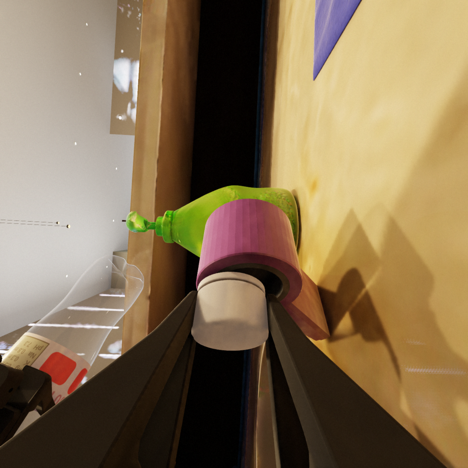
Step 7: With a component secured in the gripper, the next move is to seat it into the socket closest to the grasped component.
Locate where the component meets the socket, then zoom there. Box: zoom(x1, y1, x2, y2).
zoom(140, 160, 330, 350)
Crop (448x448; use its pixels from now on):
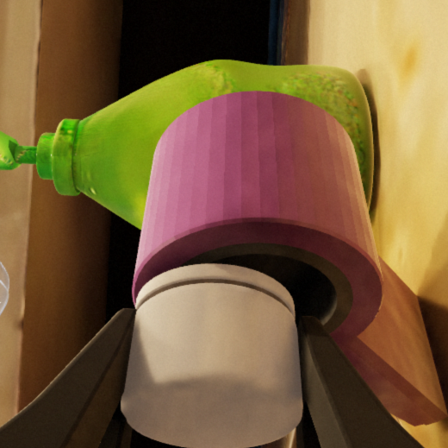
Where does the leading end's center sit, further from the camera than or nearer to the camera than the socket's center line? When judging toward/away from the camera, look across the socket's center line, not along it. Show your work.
Leading end at [215, 308], socket at [256, 304]
Gap along the axis ≈ 2.4 mm
Pushed straight in, it lands at [215, 297]
Its miss has a component of 5.7 px nearer to the camera
Scale that way ≈ 2.91 px/mm
Offset = 5.7 / 2.91 = 2.0 mm
Answer: nearer
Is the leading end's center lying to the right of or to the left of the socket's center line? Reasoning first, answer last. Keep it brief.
Leading end at [215, 308], socket at [256, 304]
Gap along the axis ≈ 2.4 mm
Pushed straight in, it lands at [215, 297]
Its miss has a component of 41.4 px to the left
Scale that way ≈ 5.05 px/mm
Offset = 41.4 / 5.05 = 8.2 mm
Answer: left
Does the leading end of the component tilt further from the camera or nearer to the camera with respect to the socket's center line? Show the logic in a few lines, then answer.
If it were straight, the component would be seen about 57° from end-on
It's seen about 59° from end-on
Its rear end leans 59 - 57 = 2° further from the camera, so its leading end points nearer to the camera
Answer: nearer
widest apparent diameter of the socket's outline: 159 px
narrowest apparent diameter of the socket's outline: 92 px
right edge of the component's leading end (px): [294, 309]
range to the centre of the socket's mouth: 11.8 cm
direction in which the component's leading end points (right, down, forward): [0.02, -0.72, 0.69]
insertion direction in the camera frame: [0.02, -0.69, 0.73]
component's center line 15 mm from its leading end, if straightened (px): [212, 381]
